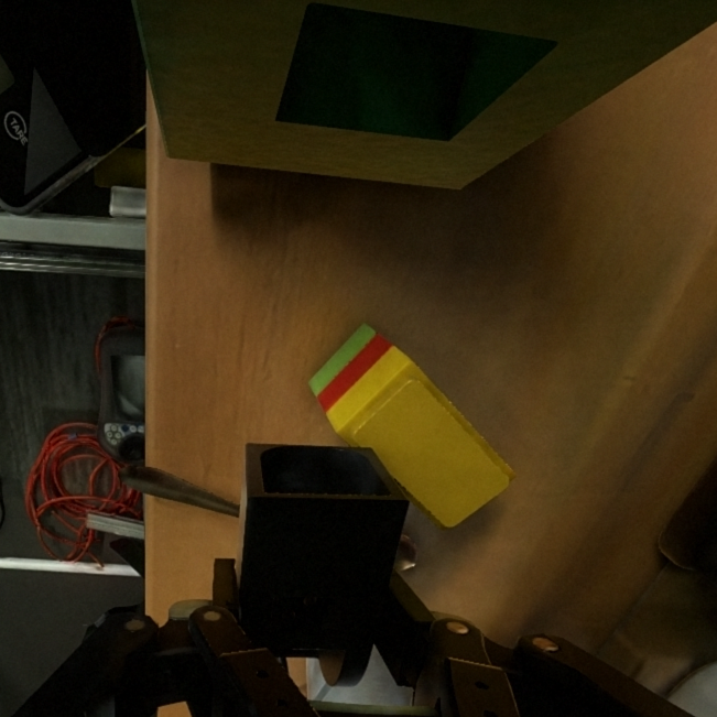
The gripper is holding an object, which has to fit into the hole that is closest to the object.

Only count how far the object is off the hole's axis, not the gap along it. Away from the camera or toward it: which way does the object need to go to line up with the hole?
toward
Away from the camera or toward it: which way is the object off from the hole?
away
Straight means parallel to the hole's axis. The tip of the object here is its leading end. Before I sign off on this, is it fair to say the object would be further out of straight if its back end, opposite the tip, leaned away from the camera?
Yes
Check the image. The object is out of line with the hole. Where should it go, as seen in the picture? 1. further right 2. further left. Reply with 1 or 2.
1
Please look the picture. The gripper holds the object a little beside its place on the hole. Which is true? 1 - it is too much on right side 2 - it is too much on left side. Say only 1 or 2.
2
